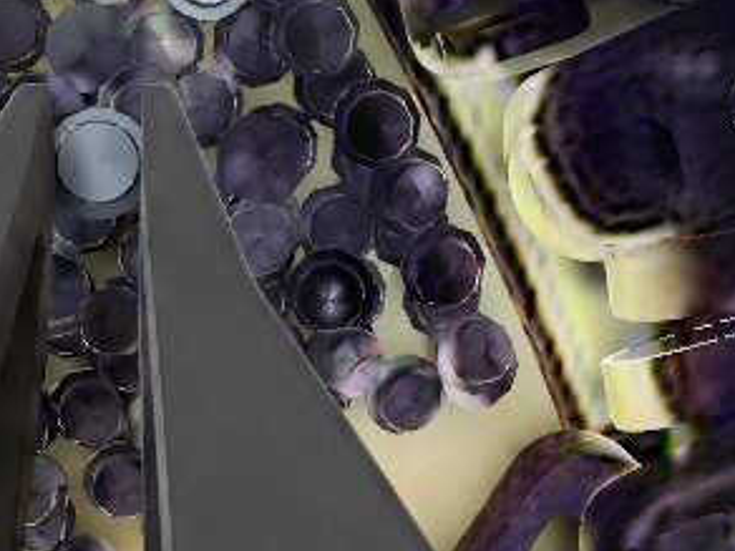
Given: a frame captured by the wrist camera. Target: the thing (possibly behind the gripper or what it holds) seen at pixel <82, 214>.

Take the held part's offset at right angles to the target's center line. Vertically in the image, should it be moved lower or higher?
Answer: Lower
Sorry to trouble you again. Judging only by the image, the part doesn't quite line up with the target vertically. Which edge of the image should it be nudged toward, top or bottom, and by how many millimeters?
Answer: Bottom, 9 mm
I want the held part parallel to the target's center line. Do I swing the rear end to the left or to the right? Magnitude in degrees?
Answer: 0 degrees
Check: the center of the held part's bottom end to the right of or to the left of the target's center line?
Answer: right
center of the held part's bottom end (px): [99, 164]
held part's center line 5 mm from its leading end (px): [97, 162]
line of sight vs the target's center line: 8 degrees
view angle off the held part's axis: 4 degrees
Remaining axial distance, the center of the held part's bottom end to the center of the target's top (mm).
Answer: Unclear from nearly end-on: about 14 to 28 mm. A side view would help.
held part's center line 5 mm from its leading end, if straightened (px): [97, 167]
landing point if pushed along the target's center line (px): [104, 153]
